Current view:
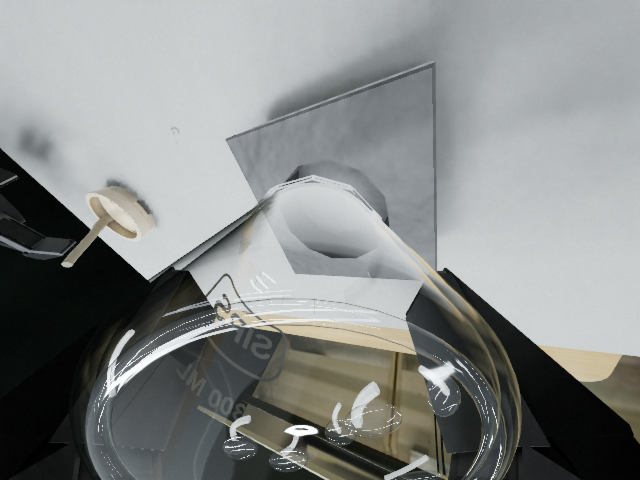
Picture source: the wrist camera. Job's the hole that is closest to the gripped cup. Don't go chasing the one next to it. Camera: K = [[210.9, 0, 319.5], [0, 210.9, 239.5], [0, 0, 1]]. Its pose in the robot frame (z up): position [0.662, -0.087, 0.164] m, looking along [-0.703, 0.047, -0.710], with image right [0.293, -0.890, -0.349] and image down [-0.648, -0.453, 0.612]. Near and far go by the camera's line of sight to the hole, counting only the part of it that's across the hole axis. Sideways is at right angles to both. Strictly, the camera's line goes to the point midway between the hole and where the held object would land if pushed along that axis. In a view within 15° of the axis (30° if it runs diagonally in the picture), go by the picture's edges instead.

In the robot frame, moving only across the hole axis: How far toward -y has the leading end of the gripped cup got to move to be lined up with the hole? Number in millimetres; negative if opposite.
0.4
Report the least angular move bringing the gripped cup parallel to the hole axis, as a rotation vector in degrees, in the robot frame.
[-12, -26, 0]
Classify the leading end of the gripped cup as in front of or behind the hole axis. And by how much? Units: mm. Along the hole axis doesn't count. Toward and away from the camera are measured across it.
0.5 mm behind
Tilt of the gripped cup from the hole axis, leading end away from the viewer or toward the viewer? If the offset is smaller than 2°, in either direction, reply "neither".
Away
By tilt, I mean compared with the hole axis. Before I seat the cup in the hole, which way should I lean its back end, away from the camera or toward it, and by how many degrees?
Away from the camera, by 27 degrees.
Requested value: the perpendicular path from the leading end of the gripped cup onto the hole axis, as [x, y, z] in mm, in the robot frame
[0.4, -0.4, 0.0]
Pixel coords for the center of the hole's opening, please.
(330, 217)
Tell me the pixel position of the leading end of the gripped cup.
(314, 243)
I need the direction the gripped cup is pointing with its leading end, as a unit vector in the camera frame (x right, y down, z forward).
[0.00, -0.35, 0.94]
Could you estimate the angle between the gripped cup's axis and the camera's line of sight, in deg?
21
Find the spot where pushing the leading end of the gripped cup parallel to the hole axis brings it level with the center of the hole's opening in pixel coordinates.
(329, 217)
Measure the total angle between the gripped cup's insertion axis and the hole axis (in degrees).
29
